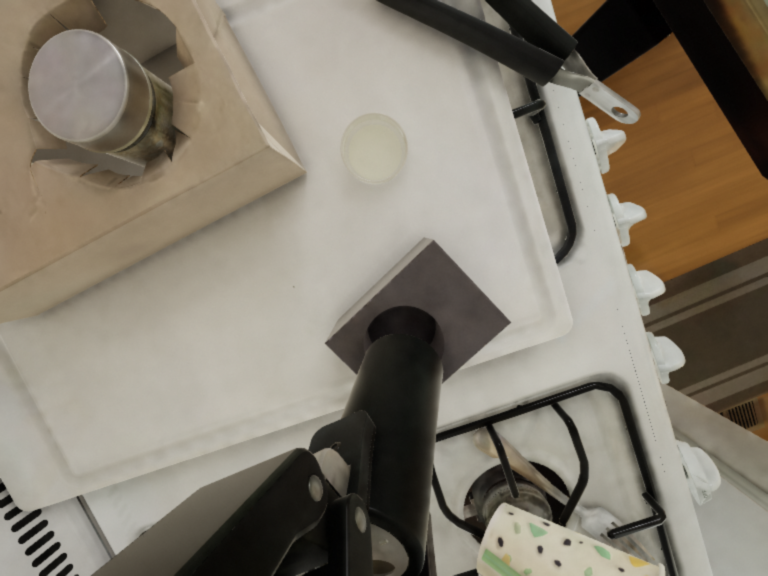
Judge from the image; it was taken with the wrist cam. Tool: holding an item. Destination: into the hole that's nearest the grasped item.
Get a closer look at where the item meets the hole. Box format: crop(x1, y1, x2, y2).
crop(270, 220, 530, 480)
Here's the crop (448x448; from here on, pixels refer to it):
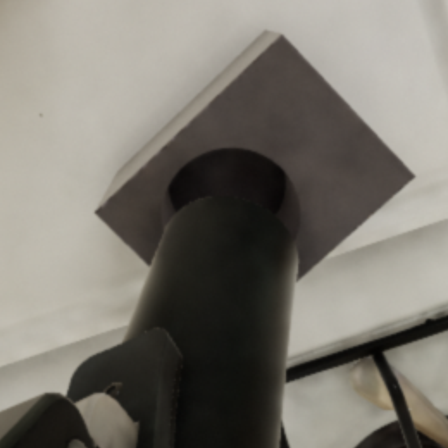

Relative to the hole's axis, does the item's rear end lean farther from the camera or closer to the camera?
Farther

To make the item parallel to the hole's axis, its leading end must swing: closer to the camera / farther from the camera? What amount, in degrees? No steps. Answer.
Farther, 14°

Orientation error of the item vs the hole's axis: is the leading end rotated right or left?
Right

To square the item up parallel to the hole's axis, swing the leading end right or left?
Left

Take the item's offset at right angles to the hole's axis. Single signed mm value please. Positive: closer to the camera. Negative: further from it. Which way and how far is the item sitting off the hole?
-7.0
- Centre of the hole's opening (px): (230, 215)
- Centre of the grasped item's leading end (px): (228, 254)
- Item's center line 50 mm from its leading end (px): (196, 383)
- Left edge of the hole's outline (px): (162, 223)
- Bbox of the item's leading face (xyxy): [161, 195, 298, 309]
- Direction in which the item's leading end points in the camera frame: [0.19, -0.40, 0.90]
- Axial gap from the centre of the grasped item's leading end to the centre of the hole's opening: 15.0 mm
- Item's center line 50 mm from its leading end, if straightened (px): (237, 337)
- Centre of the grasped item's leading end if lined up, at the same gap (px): (232, 231)
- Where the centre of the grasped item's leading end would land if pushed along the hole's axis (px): (227, 237)
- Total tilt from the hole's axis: 18°
